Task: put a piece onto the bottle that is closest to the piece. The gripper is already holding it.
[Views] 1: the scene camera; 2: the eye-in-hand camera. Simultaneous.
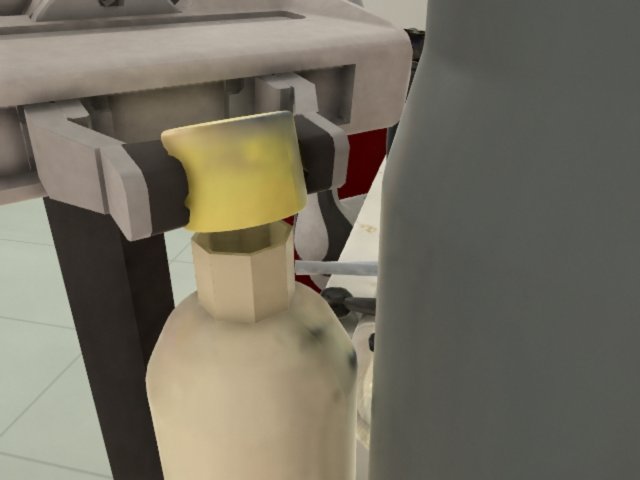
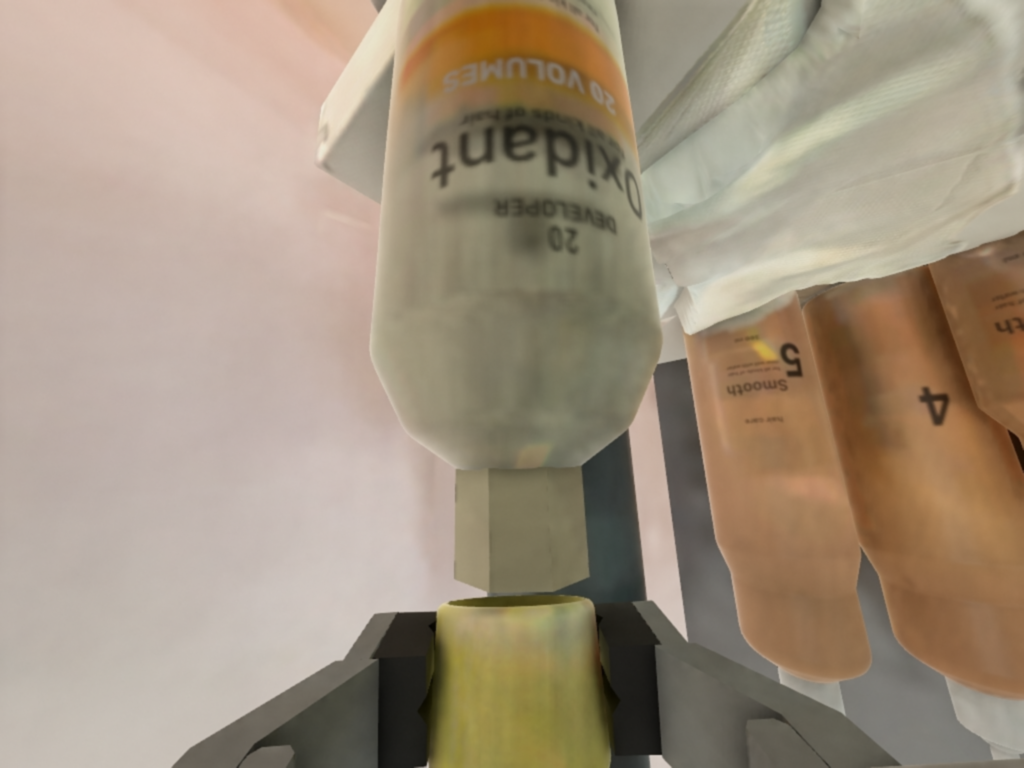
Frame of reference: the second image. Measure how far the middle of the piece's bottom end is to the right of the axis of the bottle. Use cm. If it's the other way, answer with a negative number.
-0.16
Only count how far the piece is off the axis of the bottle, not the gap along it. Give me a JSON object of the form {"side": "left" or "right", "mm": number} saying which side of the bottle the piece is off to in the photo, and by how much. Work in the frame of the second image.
{"side": "left", "mm": 1.6}
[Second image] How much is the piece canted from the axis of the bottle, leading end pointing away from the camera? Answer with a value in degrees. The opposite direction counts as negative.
15
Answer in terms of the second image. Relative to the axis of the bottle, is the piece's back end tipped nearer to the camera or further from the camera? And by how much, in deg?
15° nearer
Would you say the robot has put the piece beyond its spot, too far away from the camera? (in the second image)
Yes
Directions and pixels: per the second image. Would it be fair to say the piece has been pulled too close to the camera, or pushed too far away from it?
pushed
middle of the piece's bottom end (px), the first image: x=245, y=215
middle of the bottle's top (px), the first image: x=243, y=232
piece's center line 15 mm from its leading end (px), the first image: x=234, y=159
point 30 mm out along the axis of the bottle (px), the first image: x=234, y=126
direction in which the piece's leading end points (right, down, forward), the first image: [0.15, 0.96, 0.25]
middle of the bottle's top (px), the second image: x=521, y=569
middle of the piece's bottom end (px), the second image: x=515, y=600
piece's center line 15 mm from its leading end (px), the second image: x=518, y=689
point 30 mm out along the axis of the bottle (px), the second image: x=527, y=743
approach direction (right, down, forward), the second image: [-0.03, -0.97, 0.23]
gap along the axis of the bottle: 0.75 cm
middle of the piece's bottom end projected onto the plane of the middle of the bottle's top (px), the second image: x=514, y=562
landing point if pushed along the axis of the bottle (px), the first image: x=247, y=241
